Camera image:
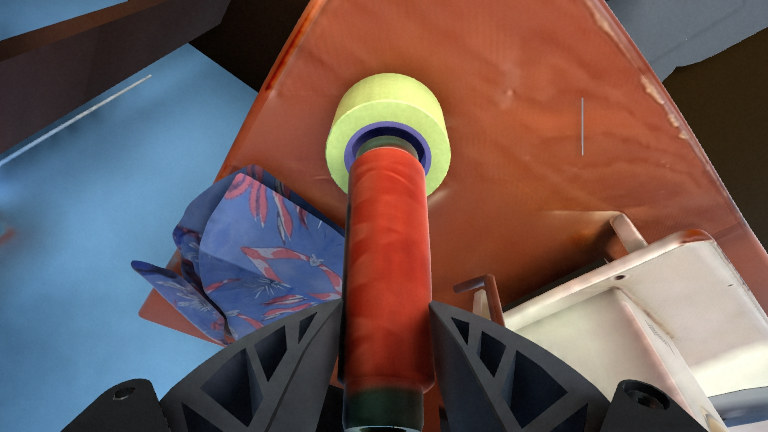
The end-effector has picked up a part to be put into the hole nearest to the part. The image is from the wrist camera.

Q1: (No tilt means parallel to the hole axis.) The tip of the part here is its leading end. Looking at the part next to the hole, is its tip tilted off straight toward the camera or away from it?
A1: Its tip is tilted off toward the camera.

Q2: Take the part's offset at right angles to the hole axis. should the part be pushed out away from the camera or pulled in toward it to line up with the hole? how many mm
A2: pushed out away from the camera, 2 mm
